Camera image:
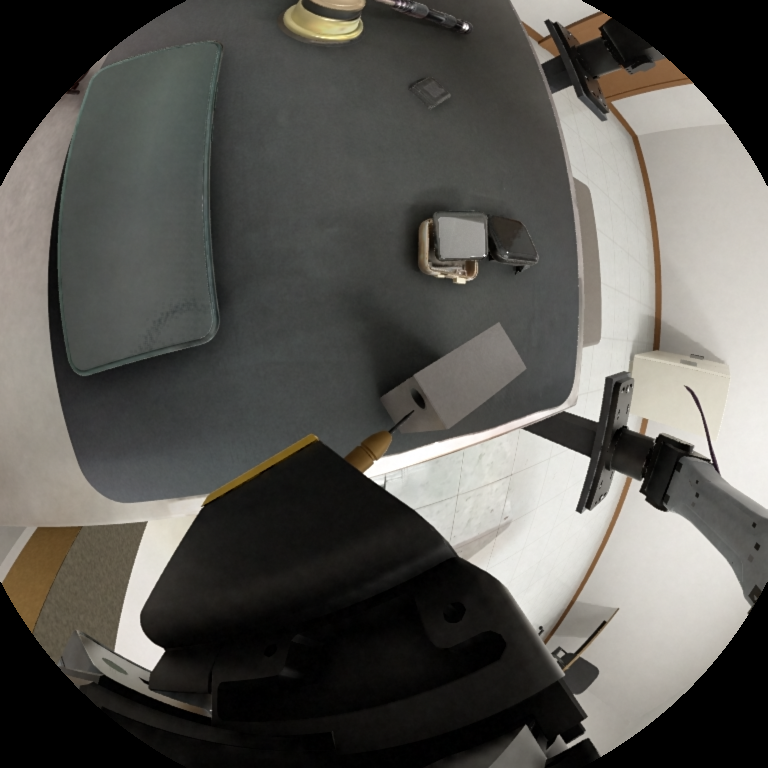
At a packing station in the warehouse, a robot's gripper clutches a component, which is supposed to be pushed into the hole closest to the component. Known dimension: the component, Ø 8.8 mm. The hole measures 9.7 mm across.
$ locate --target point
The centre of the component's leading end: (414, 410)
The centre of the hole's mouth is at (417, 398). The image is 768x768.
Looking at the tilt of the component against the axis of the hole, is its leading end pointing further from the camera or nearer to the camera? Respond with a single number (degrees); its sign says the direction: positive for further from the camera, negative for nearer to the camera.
5
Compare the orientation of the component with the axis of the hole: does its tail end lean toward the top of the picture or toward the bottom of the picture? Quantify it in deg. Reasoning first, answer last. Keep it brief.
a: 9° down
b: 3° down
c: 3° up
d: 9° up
Leading end at (414, 410)
20 mm back along its center line: (376, 445)
If it were straight, that would be at (370, 438)
The difference has a component of 8.5 px toward the bottom of the picture
At about 2.76 px/mm, that's 8.5 / 2.76 = 3.1 mm
Its tail end leans asin(3.1 / 20) = 9° that way, so its leading end points toward the top of the picture
Final answer: a
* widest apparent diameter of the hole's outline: 25 px
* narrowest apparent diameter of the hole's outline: 9 px
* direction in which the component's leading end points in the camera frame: [0.71, -0.59, 0.38]
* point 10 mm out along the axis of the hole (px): (397, 411)
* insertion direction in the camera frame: [0.82, -0.49, 0.28]
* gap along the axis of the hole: 4.9 mm
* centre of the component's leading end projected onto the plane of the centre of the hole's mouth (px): (424, 403)
